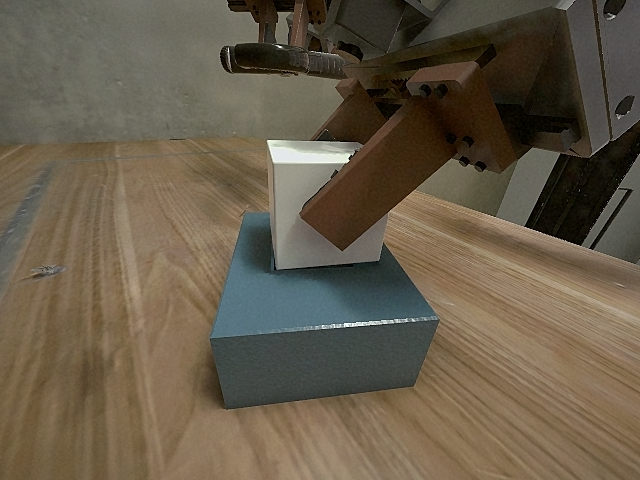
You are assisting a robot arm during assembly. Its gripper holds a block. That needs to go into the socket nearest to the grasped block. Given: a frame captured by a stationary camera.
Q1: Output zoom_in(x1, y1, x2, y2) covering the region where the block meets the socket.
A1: zoom_in(190, 110, 430, 350)
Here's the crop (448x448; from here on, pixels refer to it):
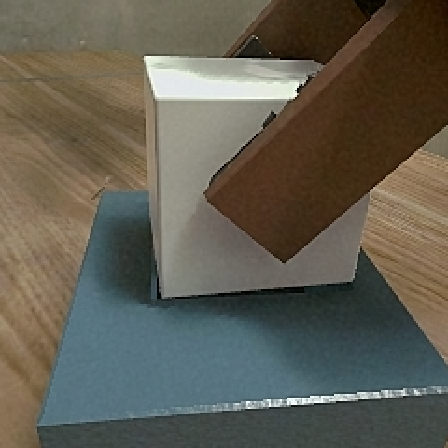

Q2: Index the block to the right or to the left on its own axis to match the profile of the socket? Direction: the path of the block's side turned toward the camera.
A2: left

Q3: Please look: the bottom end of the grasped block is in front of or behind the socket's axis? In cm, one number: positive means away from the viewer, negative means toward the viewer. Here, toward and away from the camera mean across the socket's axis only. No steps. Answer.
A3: -0.43

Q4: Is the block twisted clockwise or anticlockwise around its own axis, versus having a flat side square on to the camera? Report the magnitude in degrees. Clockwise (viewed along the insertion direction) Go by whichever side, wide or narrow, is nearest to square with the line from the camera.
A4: 15° anticlockwise
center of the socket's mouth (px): [241, 245]
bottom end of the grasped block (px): [240, 243]
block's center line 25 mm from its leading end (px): [245, 168]
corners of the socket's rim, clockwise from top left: [153, 210], [304, 208], [355, 290], [150, 299]
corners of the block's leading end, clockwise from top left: [149, 211], [295, 204], [353, 282], [160, 299]
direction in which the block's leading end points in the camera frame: [-0.06, 0.87, 0.49]
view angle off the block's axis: 60°

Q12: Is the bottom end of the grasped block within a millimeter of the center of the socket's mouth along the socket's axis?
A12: no
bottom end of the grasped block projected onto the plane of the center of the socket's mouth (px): [240, 252]
